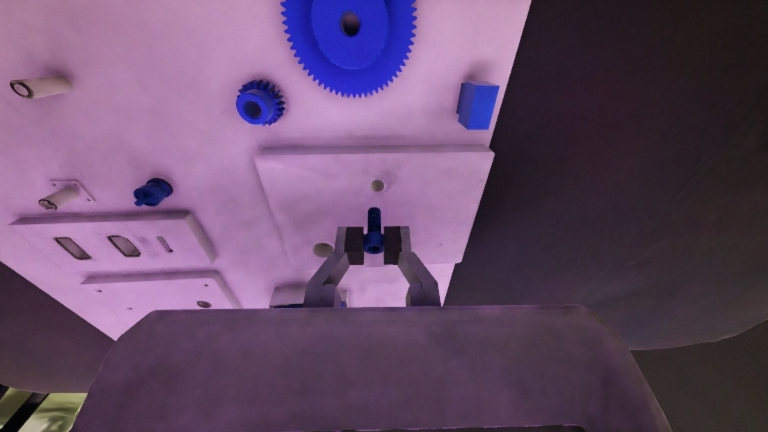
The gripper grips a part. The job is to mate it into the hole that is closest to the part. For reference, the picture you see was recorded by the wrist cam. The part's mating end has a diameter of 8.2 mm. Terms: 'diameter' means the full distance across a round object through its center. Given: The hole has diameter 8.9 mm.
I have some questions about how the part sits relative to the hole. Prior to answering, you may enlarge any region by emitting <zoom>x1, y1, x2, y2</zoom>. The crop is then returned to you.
<zoom>320, 170, 420, 270</zoom>
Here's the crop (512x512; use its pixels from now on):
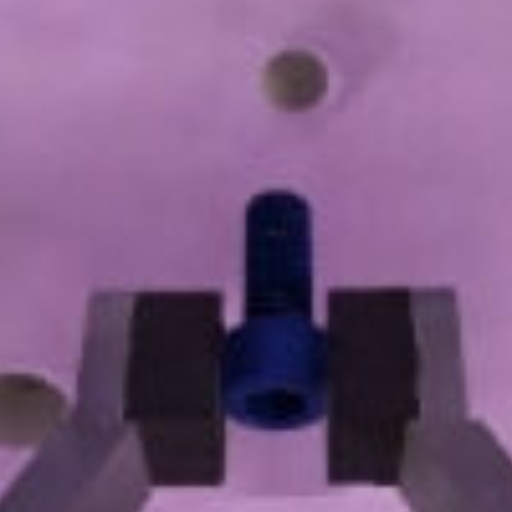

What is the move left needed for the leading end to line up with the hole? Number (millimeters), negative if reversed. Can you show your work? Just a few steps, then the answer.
Leading end at [277, 208], hole at [295, 81]
Gap along the axis ≈ 17.8 mm
Pushed straight in, it lands at [272, 131]
Its miss has a component of 26.9 px left
Scale that way ≈ 7.48 px/mm
Offset = 26.9 / 7.48 = 3.6 mm
Answer: -3.6

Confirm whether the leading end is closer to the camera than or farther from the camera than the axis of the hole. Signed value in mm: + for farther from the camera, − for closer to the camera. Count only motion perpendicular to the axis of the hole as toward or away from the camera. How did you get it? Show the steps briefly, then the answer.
Leading end at [277, 208], hole at [295, 81]
Gap along the axis ≈ 17.8 mm
Pushed straight in, it lands at [272, 131]
Its miss has a component of 47.9 px farther from the camera
Scale that way ≈ 6.45 px/mm
Offset = 47.9 / 6.45 = 7.4 mm
Answer: 7.4

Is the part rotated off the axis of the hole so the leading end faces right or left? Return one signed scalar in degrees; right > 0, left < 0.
4

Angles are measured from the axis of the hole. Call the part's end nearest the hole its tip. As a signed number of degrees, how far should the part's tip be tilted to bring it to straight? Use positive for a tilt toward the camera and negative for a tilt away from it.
-15°

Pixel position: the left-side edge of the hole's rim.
[260, 84]

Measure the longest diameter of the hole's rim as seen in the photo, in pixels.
68 px

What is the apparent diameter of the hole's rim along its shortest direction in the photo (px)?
59 px

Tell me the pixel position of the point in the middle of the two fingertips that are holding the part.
[275, 304]

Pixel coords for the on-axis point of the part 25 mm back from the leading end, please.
[274, 383]

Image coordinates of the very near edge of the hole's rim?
[292, 50]

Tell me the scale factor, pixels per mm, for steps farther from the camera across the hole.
6.6

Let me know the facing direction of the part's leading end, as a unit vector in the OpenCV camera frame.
[-0.01, -0.79, 0.61]

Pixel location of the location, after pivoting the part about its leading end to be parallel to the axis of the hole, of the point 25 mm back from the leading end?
[287, 344]
